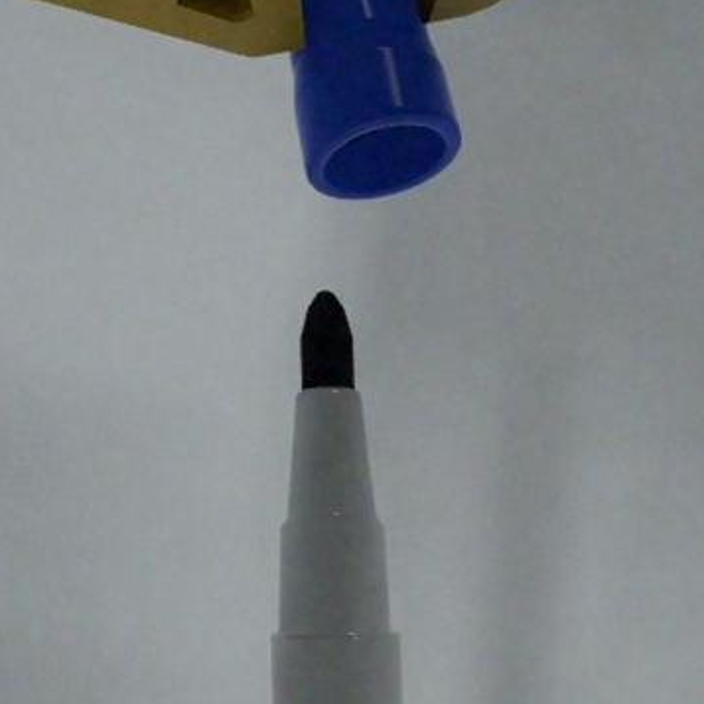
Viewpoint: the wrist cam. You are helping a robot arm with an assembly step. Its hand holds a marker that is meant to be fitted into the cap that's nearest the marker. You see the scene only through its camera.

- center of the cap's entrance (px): (384, 161)
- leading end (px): (325, 291)
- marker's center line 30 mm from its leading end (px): (335, 642)
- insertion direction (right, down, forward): [-0.21, -0.97, 0.08]
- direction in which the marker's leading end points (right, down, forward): [-0.03, -1.00, -0.04]
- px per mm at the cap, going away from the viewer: 5.6
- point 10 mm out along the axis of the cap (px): (409, 271)
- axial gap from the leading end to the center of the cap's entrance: 10.4 mm
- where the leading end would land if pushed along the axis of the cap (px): (299, 176)
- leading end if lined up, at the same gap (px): (410, 275)
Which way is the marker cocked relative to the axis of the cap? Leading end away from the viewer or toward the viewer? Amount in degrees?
toward, 6°
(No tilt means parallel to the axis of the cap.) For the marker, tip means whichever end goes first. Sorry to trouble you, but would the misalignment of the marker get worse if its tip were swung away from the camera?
No
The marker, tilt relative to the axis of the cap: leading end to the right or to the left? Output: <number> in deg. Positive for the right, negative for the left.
11
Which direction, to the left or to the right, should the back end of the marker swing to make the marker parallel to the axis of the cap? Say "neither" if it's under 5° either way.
right
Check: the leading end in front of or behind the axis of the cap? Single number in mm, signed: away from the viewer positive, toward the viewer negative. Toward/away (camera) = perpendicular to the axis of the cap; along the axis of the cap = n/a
-1.1
